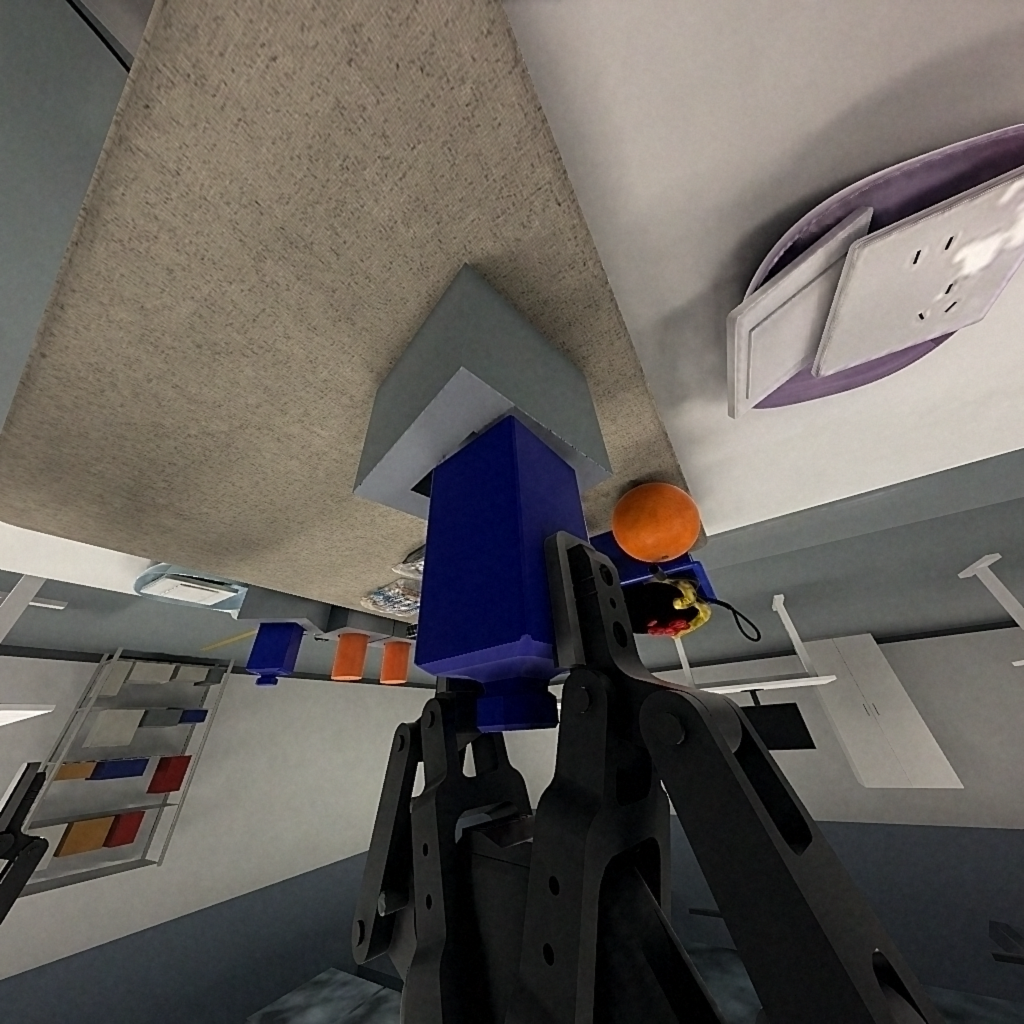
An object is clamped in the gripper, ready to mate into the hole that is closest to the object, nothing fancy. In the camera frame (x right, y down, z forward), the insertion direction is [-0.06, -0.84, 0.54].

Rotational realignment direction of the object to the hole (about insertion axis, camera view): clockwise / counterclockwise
counterclockwise
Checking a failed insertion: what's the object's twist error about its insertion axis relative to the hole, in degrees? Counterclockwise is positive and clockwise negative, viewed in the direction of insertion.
-6°
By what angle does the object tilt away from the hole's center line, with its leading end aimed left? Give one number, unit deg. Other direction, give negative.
0
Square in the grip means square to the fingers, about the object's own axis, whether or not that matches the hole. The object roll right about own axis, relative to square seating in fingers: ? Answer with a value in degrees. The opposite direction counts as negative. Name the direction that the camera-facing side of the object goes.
6
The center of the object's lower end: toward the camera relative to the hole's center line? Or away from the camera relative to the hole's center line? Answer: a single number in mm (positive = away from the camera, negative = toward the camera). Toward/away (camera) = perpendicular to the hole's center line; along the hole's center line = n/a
-15.4
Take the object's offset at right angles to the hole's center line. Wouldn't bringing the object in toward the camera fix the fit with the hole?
No
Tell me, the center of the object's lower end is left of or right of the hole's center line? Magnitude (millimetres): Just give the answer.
Right, 10.4 mm
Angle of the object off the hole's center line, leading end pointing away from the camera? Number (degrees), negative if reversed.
0
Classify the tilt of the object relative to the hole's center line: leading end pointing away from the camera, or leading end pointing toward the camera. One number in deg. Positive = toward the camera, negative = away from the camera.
0
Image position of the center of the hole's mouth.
(482, 484)
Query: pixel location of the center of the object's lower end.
(505, 469)
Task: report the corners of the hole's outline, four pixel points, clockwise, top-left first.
(409, 489), (473, 430), (556, 479), (489, 522)
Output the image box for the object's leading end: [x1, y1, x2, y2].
[431, 411, 576, 509]
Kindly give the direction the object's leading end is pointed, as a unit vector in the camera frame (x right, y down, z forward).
[-0.05, -0.84, 0.55]
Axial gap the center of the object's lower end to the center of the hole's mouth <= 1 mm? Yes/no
No
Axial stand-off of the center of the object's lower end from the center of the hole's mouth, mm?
3.7 mm
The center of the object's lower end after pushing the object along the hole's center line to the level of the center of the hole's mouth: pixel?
(505, 462)
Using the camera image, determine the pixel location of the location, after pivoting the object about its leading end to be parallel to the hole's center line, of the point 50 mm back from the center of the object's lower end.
(512, 578)
